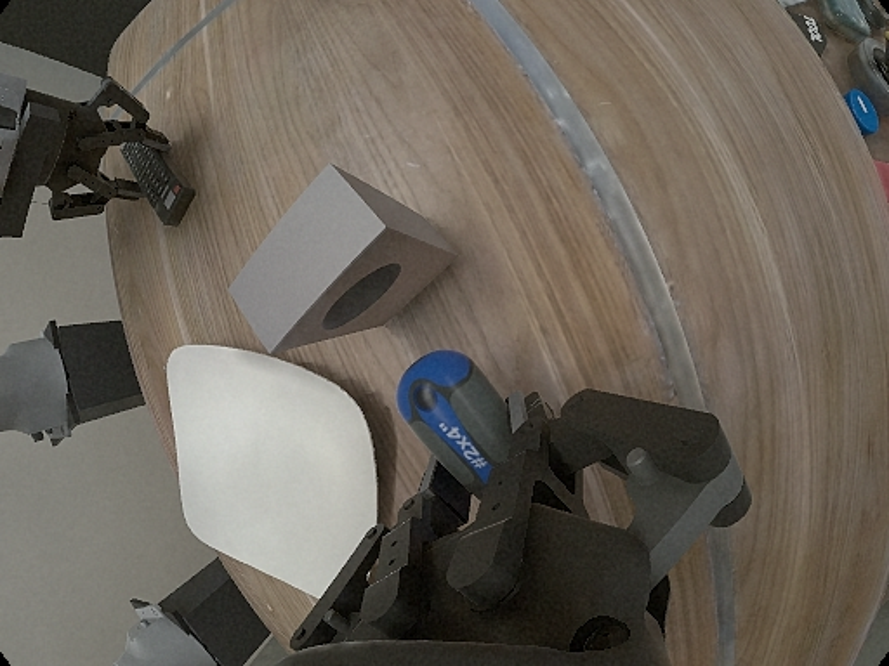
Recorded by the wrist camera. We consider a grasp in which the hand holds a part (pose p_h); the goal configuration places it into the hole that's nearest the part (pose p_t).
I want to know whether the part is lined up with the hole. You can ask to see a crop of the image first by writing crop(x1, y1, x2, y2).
crop(250, 180, 570, 500)
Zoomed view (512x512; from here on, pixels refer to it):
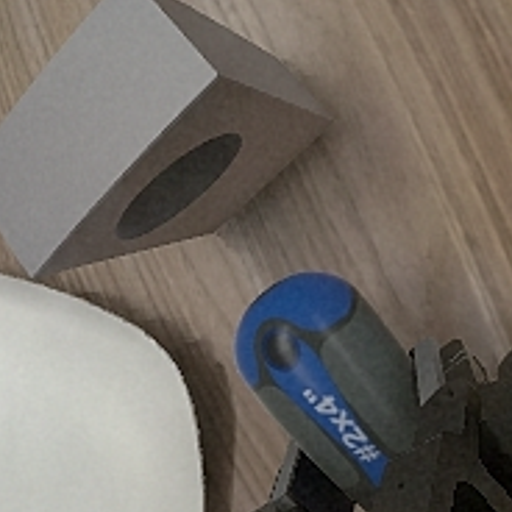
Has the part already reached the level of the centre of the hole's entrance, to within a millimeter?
no
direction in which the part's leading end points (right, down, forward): [-0.62, -0.77, 0.11]
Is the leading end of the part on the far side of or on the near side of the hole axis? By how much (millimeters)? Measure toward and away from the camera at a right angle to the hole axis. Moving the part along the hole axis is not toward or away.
Can't tell exactly from this view: somewhere between 6.0 mm to the near side and 6.0 mm to the far side. I'd look again from closer, or from another side.
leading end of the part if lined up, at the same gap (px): (264, 292)
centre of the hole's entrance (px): (179, 188)
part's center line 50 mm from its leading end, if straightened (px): (388, 436)
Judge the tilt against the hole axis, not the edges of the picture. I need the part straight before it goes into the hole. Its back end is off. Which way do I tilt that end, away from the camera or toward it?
Away from the camera.
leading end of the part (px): (265, 290)
